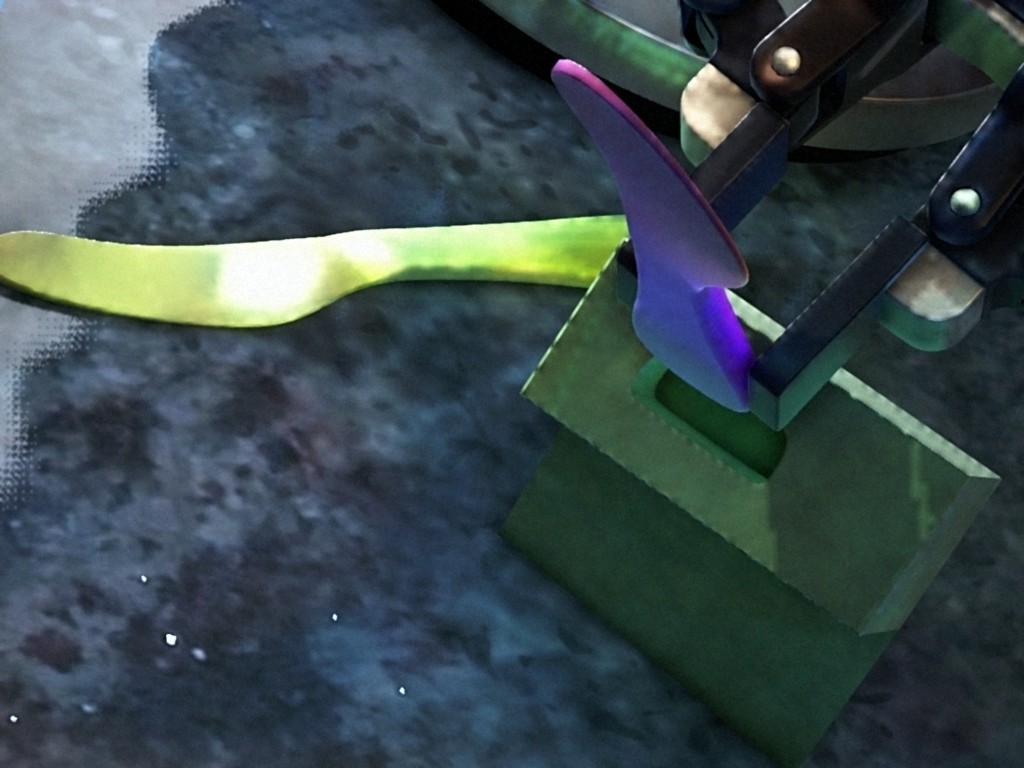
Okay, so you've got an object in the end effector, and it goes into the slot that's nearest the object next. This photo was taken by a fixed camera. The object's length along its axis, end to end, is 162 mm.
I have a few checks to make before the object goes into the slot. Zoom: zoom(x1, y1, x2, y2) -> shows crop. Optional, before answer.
zoom(420, 110, 830, 520)
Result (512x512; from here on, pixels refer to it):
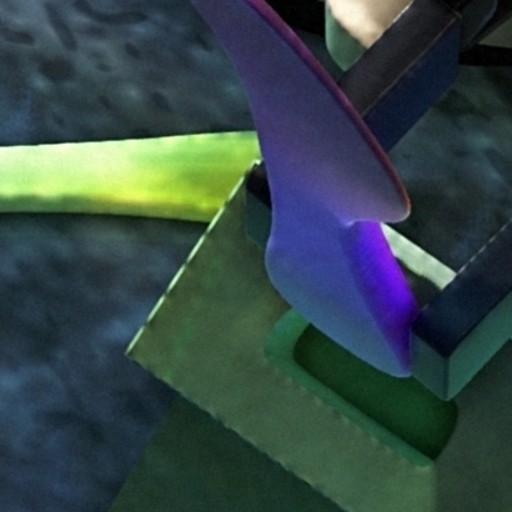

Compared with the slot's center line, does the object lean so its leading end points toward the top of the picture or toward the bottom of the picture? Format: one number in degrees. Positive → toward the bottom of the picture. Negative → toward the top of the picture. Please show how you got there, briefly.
Leading end at (357, 322)
50 mm back along its center line: (334, 237)
If it were straight, that would be at (272, 306)
The difference has a component of 69.1 px toward the top of the picture
At about 7.92 px/mm, that's 69.1 / 7.92 = 8.7 mm
Its rear end leans asin(8.7 / 50) = 10° that way, so its leading end points toward the bottom of the picture
=> 10

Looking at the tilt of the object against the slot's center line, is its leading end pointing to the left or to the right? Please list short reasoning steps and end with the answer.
Leading end at (357, 322)
50 mm back along its center line: (334, 237)
If it were straight, that would be at (272, 306)
The difference has a component of 59.4 px to the right
At about 7.74 px/mm, that's 59.4 / 7.74 = 7.7 mm
Its rear end leans asin(7.7 / 50) = 9° that way, so its leading end points to the left
=> left

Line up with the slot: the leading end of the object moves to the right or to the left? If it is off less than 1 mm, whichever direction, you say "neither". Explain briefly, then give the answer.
Leading end at (357, 322), slot at (367, 374)
Gap along the axis ≈ 4.9 mm
Pushed straight in, it lands at (365, 323)
Its miss has a component of 1.8 px to the left
Scale that way ≈ 7.12 px/mm
Offset = 1.8 / 7.12 = 0.3 mm
=> neither

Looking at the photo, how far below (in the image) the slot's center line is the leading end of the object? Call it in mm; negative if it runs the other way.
-6.9

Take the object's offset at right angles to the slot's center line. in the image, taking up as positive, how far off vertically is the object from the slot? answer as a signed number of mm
+6.9 mm
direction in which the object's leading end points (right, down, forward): [0.11, 0.21, 0.97]
